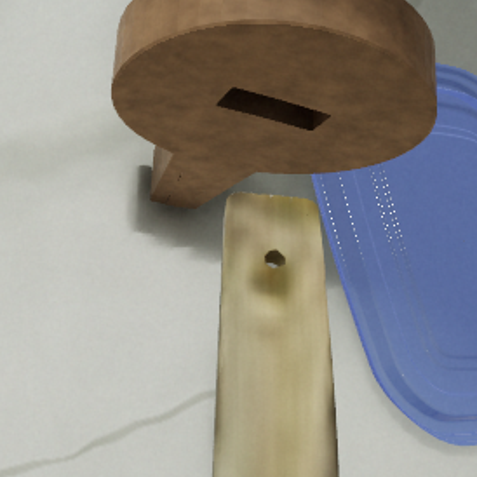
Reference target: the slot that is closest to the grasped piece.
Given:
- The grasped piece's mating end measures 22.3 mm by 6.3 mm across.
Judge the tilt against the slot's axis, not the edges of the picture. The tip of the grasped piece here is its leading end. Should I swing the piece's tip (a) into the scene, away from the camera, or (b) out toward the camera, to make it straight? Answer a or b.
b

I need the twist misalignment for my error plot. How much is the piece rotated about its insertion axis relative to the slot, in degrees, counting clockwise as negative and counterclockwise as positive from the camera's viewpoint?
17°

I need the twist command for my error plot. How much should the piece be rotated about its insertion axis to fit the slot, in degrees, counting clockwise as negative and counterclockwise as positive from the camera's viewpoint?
-17°

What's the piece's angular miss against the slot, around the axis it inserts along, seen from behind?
17 degrees counterclockwise

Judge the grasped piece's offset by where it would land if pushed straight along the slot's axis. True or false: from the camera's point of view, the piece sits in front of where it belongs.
True

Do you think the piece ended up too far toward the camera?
Yes

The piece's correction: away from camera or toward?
Away from the camera.
